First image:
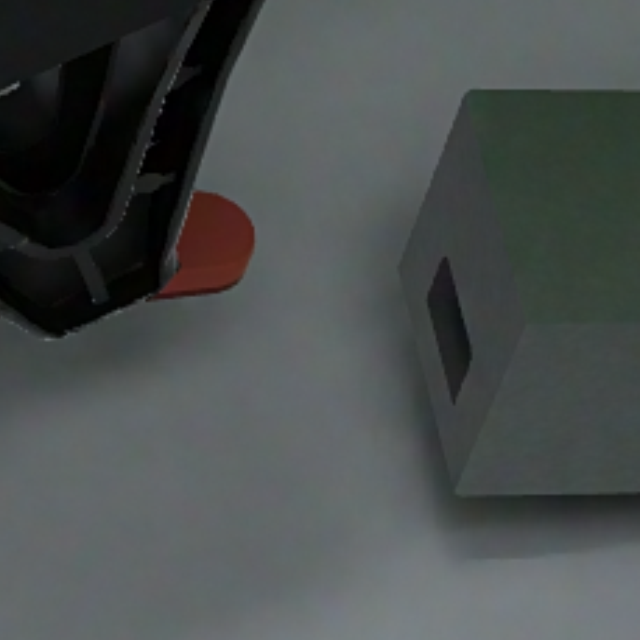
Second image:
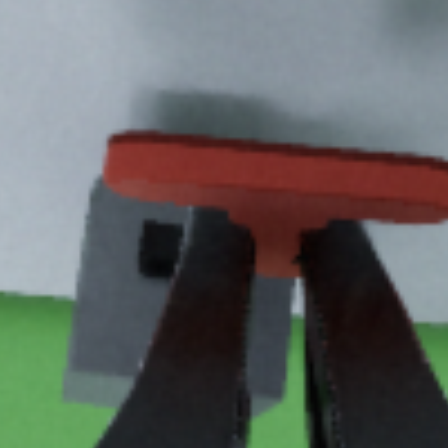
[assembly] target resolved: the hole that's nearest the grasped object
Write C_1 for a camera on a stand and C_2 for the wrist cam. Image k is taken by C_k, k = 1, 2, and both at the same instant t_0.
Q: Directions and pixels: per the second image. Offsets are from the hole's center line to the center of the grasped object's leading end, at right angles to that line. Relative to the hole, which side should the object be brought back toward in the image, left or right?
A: Left
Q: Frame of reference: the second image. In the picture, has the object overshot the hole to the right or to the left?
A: It has overshot to the right.
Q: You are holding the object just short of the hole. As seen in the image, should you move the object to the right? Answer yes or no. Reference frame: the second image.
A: No
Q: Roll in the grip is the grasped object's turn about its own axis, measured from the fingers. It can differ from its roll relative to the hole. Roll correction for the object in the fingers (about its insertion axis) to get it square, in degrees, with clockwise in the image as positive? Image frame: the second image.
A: -5.4°
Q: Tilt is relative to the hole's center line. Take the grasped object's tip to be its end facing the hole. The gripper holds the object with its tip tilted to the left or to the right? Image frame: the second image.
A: The tip is tilted to the right.
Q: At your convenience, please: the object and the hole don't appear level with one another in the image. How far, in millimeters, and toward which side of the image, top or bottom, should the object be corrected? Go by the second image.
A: Toward the top, 4.5 mm
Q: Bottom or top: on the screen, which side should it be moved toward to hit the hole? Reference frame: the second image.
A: top
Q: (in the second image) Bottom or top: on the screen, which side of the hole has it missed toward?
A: bottom
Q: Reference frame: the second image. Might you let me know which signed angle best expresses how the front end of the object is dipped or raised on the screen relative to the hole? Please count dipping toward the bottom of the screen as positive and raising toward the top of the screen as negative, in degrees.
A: -2.4°
